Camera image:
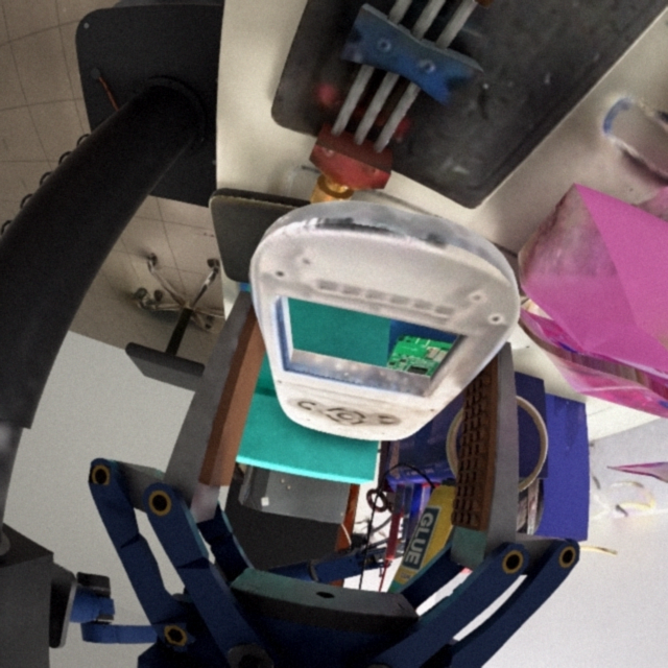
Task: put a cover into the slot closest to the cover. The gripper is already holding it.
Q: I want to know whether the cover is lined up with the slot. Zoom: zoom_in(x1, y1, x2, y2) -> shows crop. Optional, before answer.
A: zoom_in(230, 150, 600, 520)
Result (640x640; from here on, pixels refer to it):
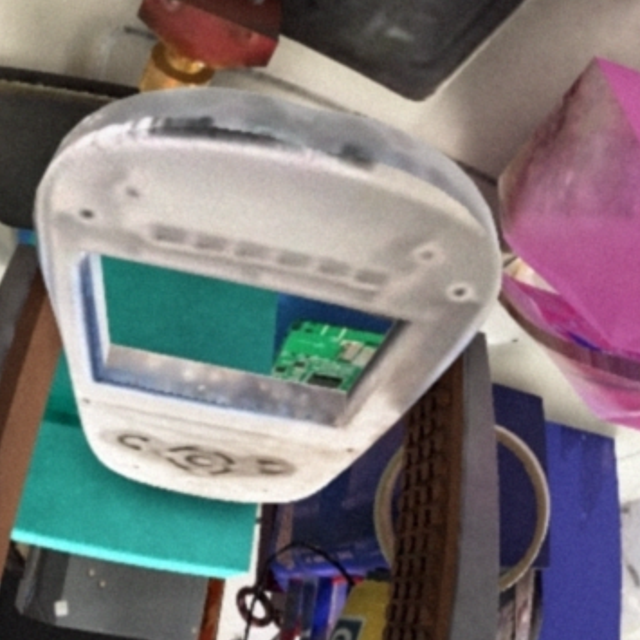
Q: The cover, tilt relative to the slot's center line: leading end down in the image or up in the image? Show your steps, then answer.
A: Leading end at (200, 482)
50 mm back along its center line: (222, 417)
If it were straight, that would be at (224, 438)
The difference has a component of 21.0 px up in the image
At about 4.27 px/mm, that's 21.0 / 4.27 = 4.9 mm
Its tail end leans asin(4.9 / 50) = 6° that way, so its leading end points down in the image
Answer: Down
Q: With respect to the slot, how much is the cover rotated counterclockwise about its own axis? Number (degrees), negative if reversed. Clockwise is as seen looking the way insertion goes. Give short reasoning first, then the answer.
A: Across its leading end, its midline runs from (159, 474) to (241, 489)
Matched to the slot, that would run from (159, 475) to (241, 488)
So it's rolled about 2° clockwise
Answer: -2
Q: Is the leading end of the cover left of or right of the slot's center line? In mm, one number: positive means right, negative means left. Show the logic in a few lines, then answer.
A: Leading end at (200, 482), slot at (117, 415)
Gap along the axis ≈ 4.1 mm
Pushed straight in, it lands at (199, 484)
Its miss has a component of 82.9 px right
Scale that way ≈ 3.18 px/mm
Offset = 82.9 / 3.18 = 26.1 mm
Answer: +26.1
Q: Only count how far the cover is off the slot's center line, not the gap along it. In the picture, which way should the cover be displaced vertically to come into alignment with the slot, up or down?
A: Up
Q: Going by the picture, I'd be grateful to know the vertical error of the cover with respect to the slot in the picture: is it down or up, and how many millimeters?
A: Down, 22.0 mm
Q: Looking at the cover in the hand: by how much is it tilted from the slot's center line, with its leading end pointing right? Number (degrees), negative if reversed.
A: 0
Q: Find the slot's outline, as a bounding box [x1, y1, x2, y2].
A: [12, 377, 223, 452]
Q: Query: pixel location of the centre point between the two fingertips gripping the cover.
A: (255, 280)
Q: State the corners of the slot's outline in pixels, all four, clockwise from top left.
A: (22, 377), (223, 414), (218, 452), (12, 414)
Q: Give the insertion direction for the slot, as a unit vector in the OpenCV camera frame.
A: [-0.08, 0.46, 0.88]
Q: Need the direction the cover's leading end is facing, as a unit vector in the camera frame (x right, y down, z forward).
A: [-0.07, 0.55, 0.83]
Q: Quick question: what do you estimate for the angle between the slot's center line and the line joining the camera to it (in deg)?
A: 18 degrees
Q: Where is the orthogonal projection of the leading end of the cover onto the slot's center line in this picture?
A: (117, 411)
